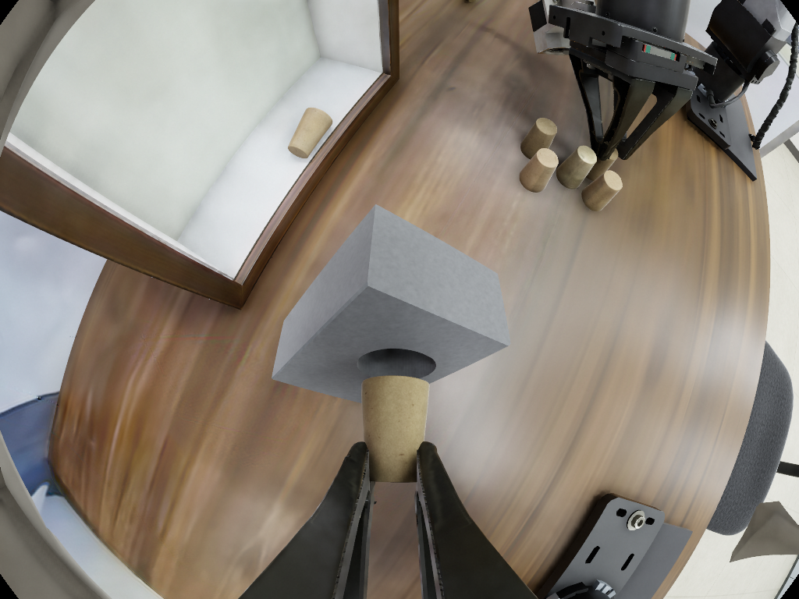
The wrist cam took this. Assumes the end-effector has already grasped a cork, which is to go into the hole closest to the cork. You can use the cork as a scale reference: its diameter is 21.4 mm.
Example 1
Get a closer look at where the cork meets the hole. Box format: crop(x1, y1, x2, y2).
crop(280, 300, 490, 510)
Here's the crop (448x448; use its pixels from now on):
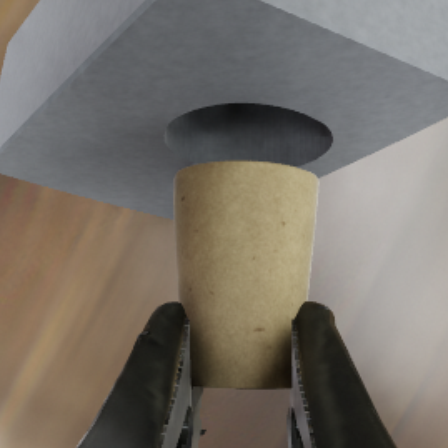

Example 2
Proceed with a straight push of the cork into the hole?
Not yet. Tilt the cork's back end 6.1° towards the camera, pivoting on its leading end. Move the cork 3.1 mm away from the camera. Then guide it straight in.

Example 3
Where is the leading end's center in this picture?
(245, 179)

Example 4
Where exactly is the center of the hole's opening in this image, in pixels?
(248, 141)

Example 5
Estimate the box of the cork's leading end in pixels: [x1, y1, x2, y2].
[174, 159, 319, 196]

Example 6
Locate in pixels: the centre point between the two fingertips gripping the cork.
(242, 330)

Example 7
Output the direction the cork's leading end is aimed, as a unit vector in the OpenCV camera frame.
[0.02, -0.87, 0.49]

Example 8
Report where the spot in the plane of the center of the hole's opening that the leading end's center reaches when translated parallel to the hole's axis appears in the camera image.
(247, 133)

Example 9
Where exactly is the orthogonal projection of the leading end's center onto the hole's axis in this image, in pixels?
(246, 187)
